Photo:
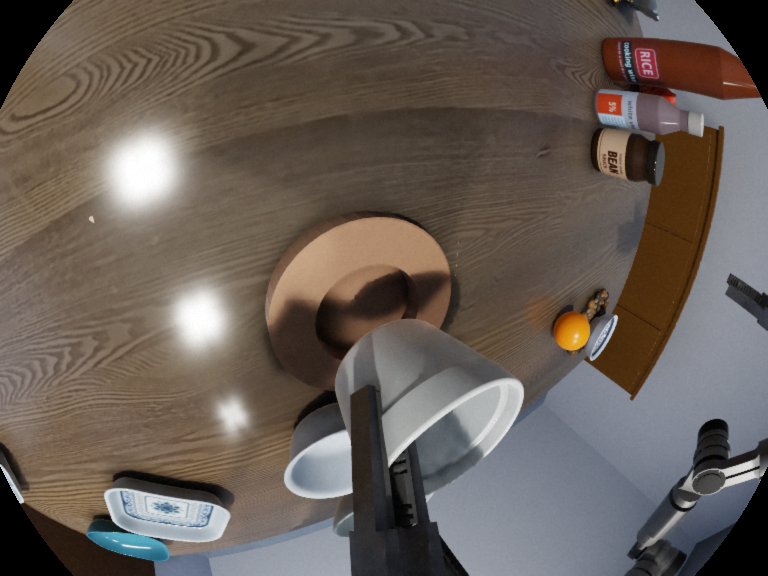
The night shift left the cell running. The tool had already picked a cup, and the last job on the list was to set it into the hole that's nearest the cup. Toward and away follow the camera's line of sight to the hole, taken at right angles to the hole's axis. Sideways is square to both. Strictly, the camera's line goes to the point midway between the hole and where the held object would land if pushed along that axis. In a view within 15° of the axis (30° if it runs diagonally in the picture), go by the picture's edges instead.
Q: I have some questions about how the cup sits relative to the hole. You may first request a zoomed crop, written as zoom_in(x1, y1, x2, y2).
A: zoom_in(330, 200, 640, 510)
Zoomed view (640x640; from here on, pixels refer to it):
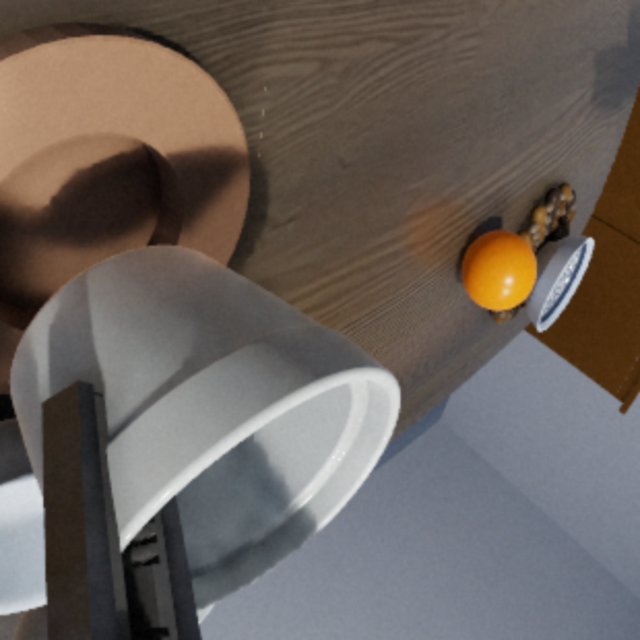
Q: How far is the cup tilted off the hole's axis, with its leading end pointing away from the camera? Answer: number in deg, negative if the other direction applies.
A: 0
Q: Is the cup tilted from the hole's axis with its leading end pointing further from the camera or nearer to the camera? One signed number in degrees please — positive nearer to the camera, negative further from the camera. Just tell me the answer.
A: 0
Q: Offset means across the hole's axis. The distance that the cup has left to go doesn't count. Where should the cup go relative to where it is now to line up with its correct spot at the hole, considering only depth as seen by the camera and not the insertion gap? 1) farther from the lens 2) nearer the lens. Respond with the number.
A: 2
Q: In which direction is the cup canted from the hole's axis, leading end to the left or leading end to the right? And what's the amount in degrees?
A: 1° left
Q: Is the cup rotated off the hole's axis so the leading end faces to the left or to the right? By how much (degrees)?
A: 1° left
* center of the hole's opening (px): (83, 242)
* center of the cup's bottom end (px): (124, 348)
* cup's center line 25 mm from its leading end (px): (169, 405)
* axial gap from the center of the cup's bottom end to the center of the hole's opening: 41.3 mm
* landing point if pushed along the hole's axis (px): (68, 271)
